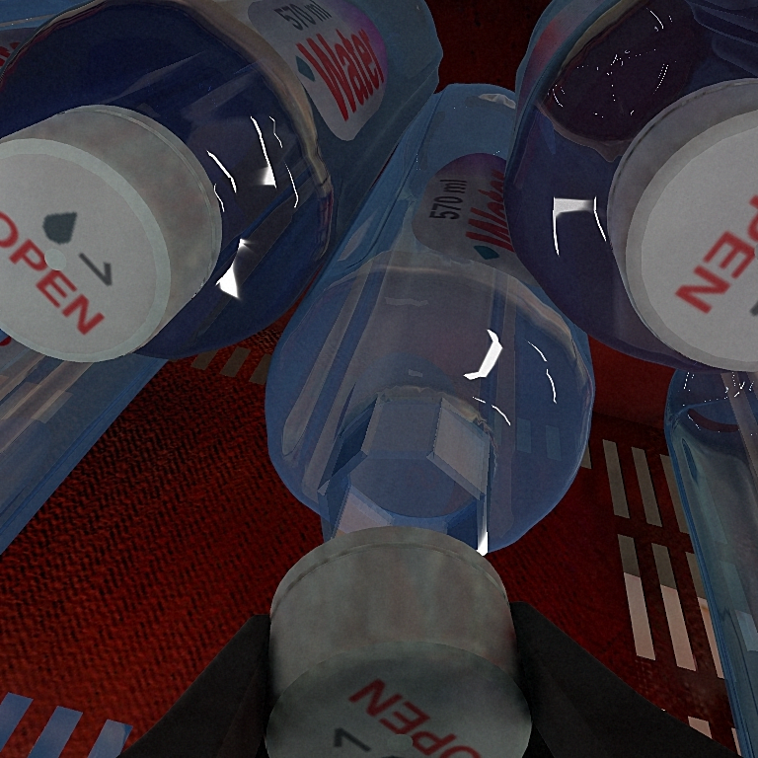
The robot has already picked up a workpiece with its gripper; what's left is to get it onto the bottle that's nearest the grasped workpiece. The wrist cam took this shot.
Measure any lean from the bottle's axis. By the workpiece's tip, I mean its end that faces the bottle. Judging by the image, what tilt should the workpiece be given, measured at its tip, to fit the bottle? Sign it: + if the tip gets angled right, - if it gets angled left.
12°
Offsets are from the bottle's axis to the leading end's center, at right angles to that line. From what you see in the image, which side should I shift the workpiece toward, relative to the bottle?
The left
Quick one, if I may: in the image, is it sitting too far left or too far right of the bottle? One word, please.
right
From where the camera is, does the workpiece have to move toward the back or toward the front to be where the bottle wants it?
front
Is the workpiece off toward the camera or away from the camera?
away from the camera
